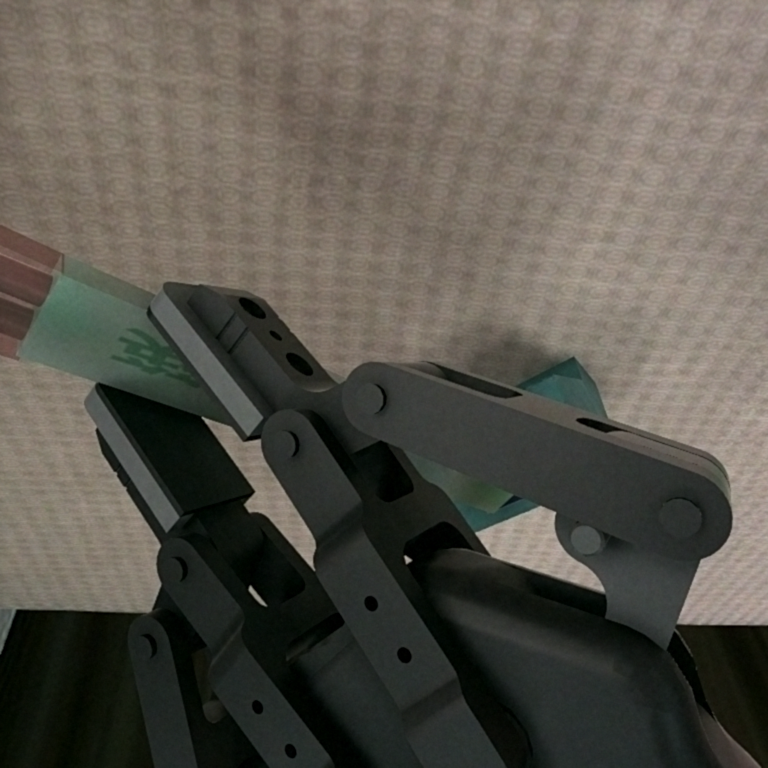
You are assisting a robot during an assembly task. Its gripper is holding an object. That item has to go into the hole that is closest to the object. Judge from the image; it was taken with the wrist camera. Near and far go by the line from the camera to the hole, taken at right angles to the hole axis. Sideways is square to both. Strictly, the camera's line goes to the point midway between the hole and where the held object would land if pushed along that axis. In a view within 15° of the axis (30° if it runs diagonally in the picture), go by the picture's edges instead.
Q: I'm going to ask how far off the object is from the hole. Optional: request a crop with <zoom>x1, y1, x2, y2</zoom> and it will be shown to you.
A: <zoom>460, 410, 590, 540</zoom>
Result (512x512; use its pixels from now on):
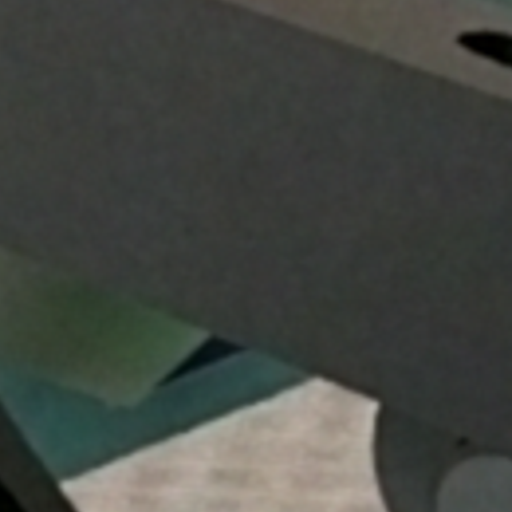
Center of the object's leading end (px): (196, 297)
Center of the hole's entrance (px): (203, 314)
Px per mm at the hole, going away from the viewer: 10.7
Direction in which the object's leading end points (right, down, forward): [0.71, 0.32, 0.63]
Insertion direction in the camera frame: [0.49, 0.04, 0.87]
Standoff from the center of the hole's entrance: 3 mm
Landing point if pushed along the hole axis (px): (205, 294)
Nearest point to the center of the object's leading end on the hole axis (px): (193, 317)
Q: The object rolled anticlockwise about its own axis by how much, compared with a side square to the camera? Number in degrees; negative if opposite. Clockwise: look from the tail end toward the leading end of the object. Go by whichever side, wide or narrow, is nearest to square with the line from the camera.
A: -32
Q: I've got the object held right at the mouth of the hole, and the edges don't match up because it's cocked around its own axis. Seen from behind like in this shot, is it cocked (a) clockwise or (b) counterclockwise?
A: b
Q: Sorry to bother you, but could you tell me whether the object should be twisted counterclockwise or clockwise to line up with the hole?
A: Clockwise
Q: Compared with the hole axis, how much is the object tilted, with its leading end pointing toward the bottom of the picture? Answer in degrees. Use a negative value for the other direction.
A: 22
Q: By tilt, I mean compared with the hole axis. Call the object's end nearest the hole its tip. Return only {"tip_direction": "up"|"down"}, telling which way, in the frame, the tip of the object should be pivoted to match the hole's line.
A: {"tip_direction": "up"}
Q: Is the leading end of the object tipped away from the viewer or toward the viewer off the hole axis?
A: Toward
